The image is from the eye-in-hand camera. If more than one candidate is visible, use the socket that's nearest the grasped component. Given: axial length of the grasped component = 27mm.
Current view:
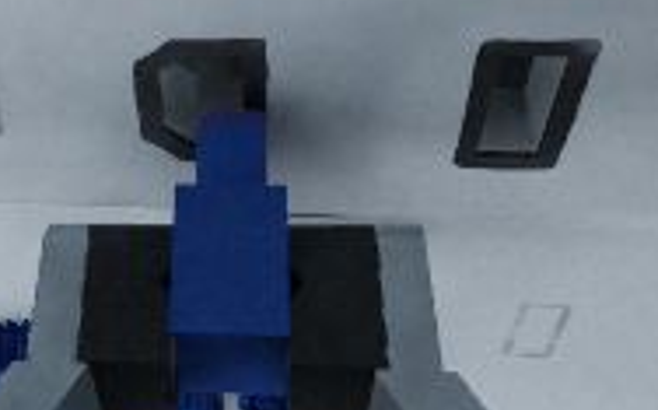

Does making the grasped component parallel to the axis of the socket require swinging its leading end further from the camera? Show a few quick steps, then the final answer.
Leading end at (233, 144)
20 mm back along its center line: (231, 305)
If it were straight, that would be at (228, 295)
The difference has a component of 10.6 px further from the camera
At about 4.28 px/mm, that's 10.6 / 4.28 = 2.5 mm
Its rear end leans asin(2.5 / 20) = 7° that way, so its leading end points nearer to the camera
Answer: yes
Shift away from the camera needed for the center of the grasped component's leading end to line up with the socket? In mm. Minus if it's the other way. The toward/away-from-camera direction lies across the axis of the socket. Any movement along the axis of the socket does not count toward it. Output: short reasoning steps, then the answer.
Leading end at (233, 144), socket at (201, 104)
Gap along the axis ≈ 2.6 mm
Pushed straight in, it lands at (233, 127)
Its miss has a component of 21.3 px further from the camera
Scale that way ≈ 4.93 px/mm
Offset = 21.3 / 4.93 = 4.3 mm
Answer: -4.3
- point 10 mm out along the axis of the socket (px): (197, 174)
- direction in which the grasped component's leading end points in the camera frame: [0.07, -0.83, 0.56]
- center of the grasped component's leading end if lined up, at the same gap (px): (200, 121)
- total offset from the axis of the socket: 5.9 mm
